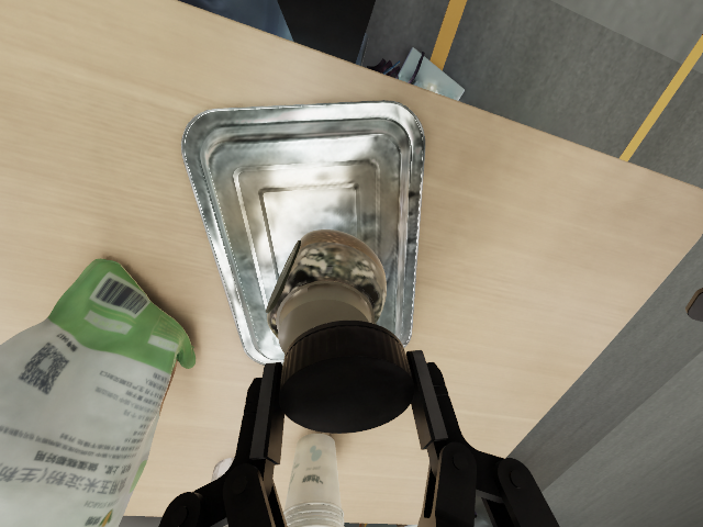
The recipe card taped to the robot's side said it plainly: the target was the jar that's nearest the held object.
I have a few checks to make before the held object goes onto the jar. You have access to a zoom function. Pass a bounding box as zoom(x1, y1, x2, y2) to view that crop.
zoom(240, 220, 490, 470)
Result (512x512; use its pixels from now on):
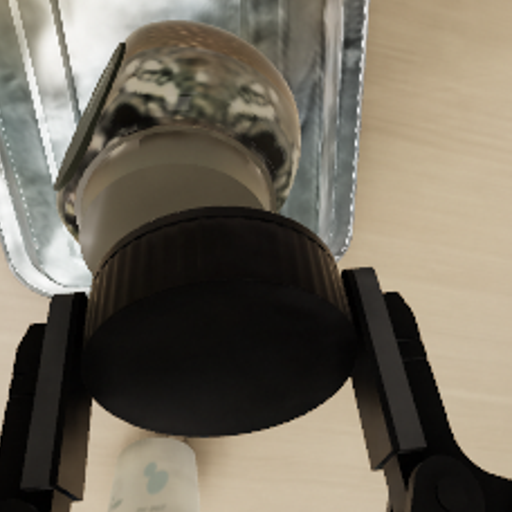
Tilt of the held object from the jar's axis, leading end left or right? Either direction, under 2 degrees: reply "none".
none
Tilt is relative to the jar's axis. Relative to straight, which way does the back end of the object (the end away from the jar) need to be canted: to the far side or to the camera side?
Camera side
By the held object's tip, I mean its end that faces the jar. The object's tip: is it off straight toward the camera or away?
Toward, by 6°.
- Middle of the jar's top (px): (176, 242)
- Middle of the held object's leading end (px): (216, 294)
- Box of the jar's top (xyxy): [78, 163, 271, 310]
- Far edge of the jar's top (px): (178, 311)
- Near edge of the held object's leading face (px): (218, 205)
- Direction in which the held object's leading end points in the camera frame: [-0.07, -0.53, 0.84]
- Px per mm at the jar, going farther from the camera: 2.7
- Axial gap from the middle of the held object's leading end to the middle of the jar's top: 19.3 mm
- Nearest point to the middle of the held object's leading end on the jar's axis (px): (174, 295)
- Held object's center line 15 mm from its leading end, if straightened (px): (219, 345)
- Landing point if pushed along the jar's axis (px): (213, 242)
